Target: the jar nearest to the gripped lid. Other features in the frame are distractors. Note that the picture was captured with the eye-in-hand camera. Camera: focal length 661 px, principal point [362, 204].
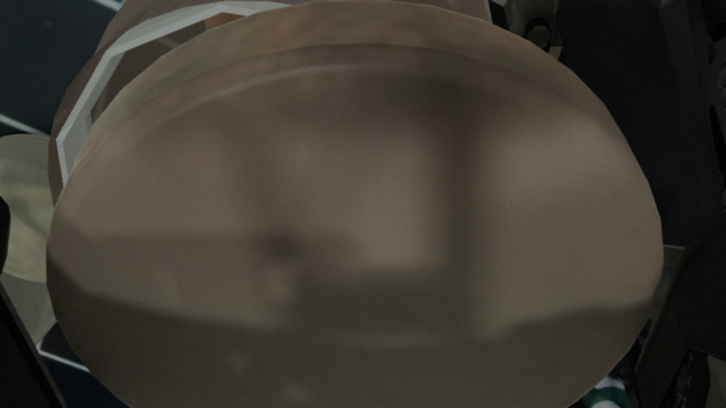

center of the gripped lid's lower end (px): [356, 254]
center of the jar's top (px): [278, 224]
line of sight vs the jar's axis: 39.0 degrees
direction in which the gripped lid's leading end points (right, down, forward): [-0.03, -0.65, 0.76]
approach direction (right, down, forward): [0.09, -0.58, 0.81]
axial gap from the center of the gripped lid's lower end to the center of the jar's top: 15.9 mm
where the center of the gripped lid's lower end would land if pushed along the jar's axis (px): [363, 207]

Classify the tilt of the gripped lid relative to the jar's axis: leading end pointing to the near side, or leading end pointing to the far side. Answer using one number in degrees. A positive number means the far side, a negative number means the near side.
-3.8

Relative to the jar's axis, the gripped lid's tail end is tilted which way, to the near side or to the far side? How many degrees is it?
far side, 3.8 degrees

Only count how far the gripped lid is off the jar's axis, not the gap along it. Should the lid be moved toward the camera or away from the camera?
away from the camera

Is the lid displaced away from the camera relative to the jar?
No

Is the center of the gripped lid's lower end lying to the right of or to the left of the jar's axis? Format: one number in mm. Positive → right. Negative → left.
17.3

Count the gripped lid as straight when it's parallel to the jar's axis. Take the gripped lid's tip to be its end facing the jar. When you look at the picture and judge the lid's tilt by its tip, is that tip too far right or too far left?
The tip is too far left.

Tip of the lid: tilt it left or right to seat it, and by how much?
Right by 7.7°
